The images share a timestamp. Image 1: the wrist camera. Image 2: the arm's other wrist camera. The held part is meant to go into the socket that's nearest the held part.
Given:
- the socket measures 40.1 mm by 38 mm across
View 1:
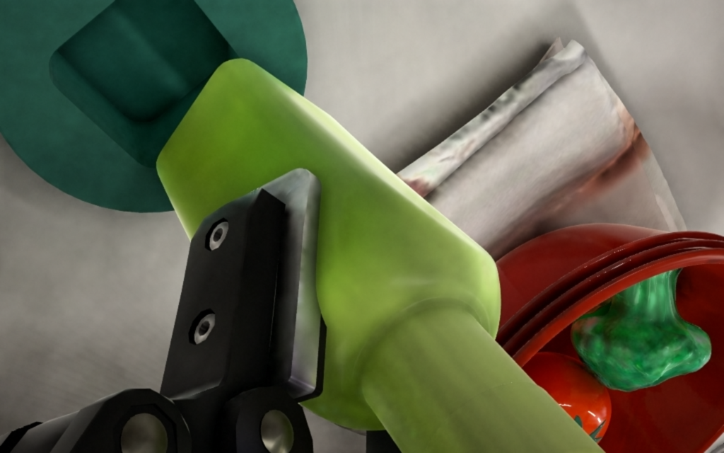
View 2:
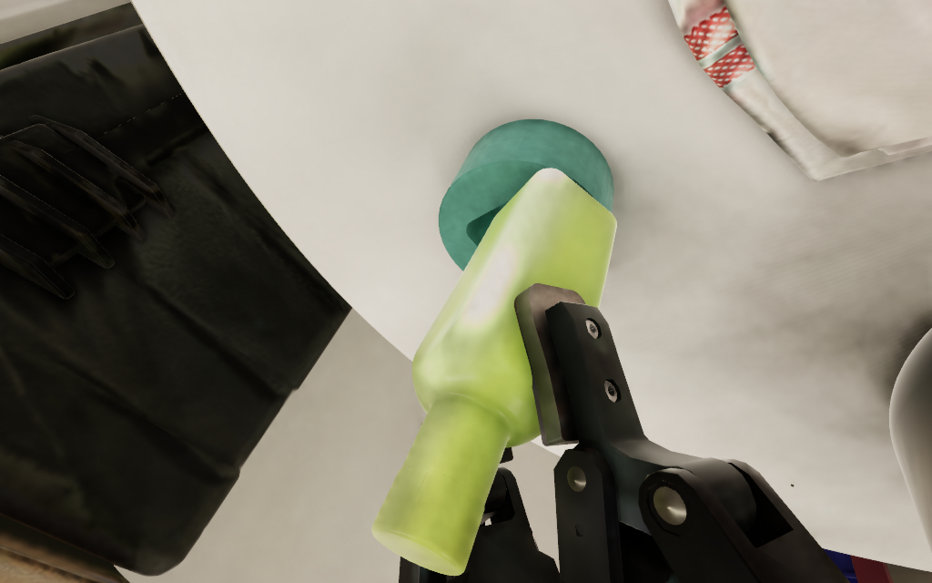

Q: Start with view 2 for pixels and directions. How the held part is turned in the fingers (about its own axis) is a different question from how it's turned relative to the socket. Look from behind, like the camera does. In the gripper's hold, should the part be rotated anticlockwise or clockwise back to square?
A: It should be rotated clockwise by 4 degrees.
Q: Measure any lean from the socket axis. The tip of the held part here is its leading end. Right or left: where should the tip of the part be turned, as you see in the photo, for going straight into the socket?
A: left
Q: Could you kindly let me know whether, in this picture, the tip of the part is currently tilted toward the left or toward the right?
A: The tip is tilted toward the right.
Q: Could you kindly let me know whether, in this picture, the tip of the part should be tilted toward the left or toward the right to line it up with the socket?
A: The tip should be tilted toward the left.
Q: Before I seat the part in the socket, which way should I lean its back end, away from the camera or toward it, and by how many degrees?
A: Away from the camera, by 2 degrees.
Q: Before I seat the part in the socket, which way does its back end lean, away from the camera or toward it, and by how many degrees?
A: Toward the camera, by 2 degrees.
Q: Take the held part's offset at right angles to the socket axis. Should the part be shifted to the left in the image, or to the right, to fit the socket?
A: It should be shifted to the left.
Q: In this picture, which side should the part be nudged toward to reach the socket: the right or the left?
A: It should be nudged toward the left.
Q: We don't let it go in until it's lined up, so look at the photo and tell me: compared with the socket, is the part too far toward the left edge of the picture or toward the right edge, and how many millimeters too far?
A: Toward the right edge, 11.3 mm
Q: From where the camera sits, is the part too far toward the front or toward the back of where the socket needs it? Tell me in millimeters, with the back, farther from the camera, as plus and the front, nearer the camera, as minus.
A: -22.6 mm
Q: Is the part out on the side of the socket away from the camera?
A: No
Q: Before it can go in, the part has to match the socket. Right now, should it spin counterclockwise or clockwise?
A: clockwise
